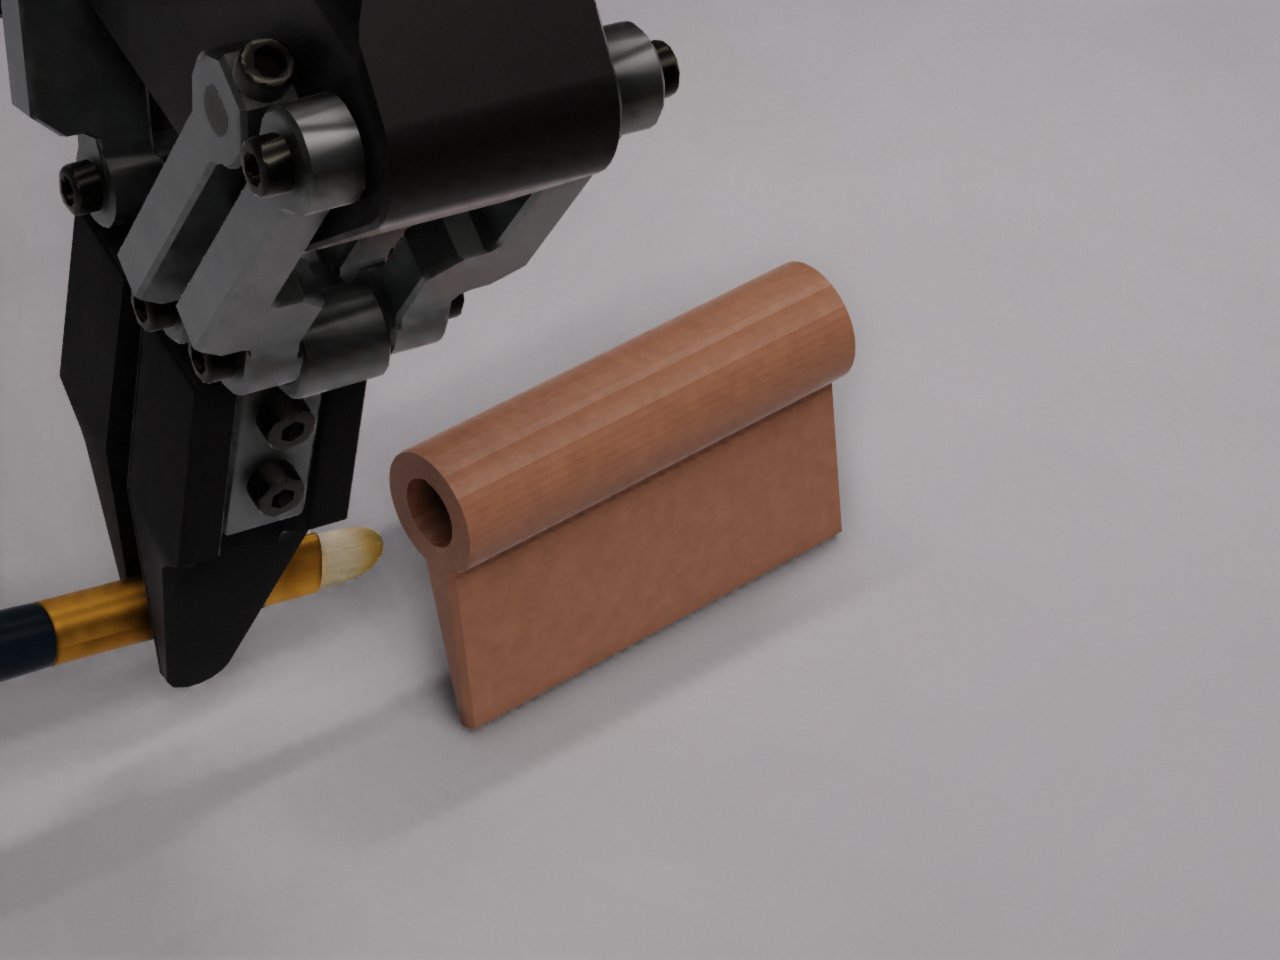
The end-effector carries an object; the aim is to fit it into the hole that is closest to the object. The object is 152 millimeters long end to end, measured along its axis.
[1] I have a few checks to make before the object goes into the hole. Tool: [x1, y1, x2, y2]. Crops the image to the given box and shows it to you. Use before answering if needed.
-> [280, 370, 560, 650]
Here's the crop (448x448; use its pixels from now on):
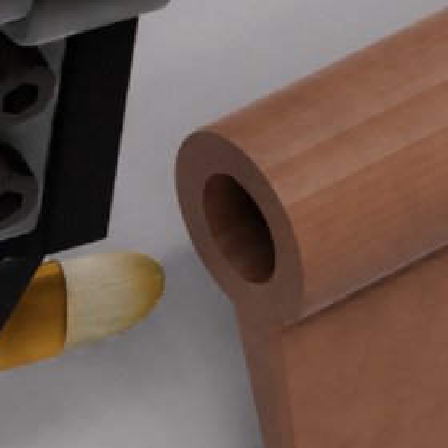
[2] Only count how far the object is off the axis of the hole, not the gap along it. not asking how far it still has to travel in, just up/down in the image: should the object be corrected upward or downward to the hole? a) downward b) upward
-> b
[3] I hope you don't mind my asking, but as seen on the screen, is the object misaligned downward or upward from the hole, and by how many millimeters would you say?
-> Downward, 1 mm
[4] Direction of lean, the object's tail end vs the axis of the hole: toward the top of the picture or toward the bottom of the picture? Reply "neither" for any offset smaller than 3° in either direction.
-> up
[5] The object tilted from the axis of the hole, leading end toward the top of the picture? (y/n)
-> no
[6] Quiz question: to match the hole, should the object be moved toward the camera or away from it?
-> Toward it
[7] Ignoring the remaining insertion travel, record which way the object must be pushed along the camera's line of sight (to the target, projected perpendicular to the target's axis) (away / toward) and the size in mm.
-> Toward, 9 mm
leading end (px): (167,278)
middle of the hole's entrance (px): (239,228)
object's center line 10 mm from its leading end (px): (47,310)
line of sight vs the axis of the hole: 62.7°
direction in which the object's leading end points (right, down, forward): [0.82, -0.22, 0.53]
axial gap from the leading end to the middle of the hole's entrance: 0.002 m
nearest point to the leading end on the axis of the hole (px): (211,242)
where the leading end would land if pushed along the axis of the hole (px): (194,264)
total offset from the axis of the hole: 0.009 m
